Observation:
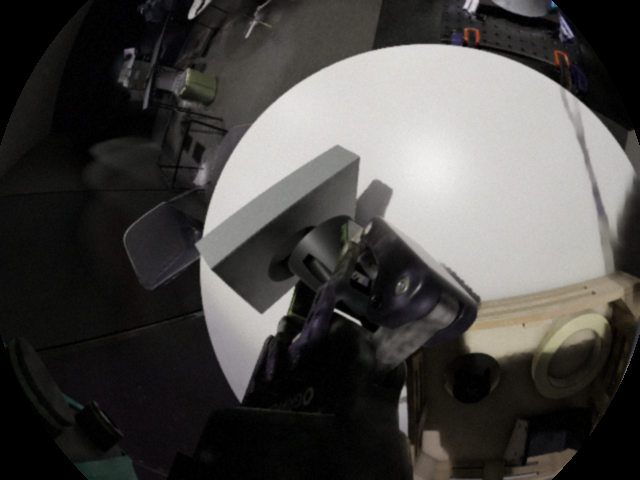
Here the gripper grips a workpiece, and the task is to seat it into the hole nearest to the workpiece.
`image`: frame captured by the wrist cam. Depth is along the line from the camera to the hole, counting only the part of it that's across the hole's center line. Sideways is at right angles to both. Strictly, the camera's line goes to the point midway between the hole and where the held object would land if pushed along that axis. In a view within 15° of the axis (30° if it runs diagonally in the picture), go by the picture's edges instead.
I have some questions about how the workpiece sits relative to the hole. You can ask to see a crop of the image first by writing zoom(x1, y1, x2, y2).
zoom(220, 120, 440, 340)
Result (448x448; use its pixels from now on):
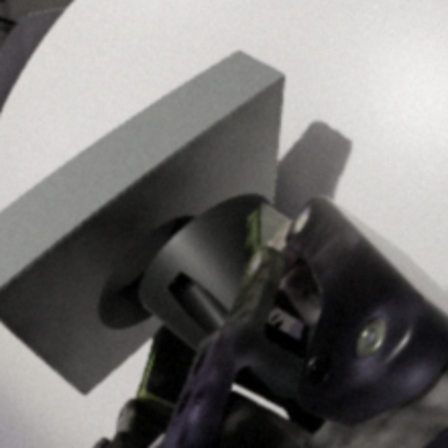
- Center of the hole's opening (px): (156, 275)
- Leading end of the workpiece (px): (208, 256)
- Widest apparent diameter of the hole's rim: 144 px
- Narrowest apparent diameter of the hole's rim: 64 px
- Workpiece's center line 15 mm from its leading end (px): (232, 284)
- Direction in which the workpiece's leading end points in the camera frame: [-0.58, -0.69, 0.42]
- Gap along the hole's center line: 22.5 mm
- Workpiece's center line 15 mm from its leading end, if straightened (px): (237, 280)
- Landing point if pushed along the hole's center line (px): (169, 222)
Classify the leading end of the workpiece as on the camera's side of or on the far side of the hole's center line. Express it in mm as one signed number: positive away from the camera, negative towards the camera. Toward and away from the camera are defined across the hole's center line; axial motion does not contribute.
-23.2
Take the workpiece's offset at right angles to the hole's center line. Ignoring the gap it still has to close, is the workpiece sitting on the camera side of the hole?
Yes
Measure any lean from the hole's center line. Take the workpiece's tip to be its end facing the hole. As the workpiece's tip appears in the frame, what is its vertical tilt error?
Tip tilted up
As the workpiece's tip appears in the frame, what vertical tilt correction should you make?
Tip tilted down
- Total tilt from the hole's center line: 9°
